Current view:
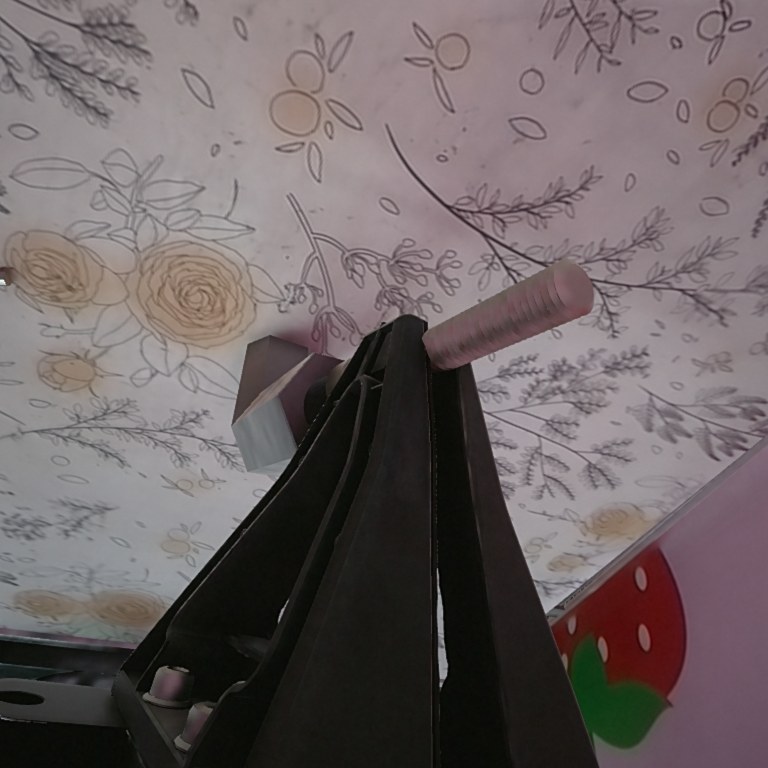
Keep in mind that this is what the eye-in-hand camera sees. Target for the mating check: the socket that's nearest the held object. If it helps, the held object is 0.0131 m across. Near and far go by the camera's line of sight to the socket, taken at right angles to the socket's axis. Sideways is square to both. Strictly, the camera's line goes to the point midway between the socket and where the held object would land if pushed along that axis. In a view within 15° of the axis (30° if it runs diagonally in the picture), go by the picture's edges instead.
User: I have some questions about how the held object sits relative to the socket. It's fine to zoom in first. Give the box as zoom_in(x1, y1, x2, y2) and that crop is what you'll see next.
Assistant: zoom_in(280, 300, 510, 530)
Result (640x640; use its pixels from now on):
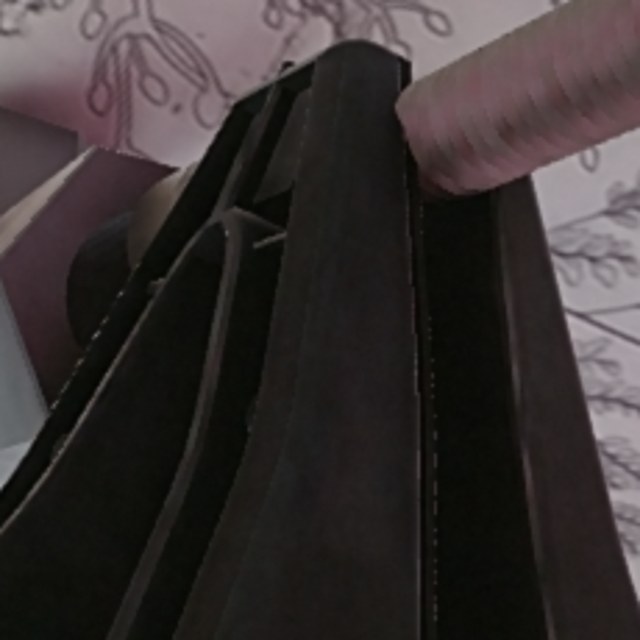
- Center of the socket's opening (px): (156, 302)
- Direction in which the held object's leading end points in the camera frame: [-0.54, 0.24, 0.81]
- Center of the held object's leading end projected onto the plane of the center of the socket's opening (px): (189, 257)
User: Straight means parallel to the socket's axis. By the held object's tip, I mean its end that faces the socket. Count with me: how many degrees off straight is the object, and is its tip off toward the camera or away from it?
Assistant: 6 degrees, toward the camera.
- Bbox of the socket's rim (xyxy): [65, 210, 241, 396]
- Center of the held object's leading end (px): (195, 254)
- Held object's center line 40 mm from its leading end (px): (519, 103)
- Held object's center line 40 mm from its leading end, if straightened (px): (470, 115)
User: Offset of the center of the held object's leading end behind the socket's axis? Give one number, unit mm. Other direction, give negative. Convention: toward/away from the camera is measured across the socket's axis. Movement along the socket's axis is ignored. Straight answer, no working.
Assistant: +4.5
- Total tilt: 6°
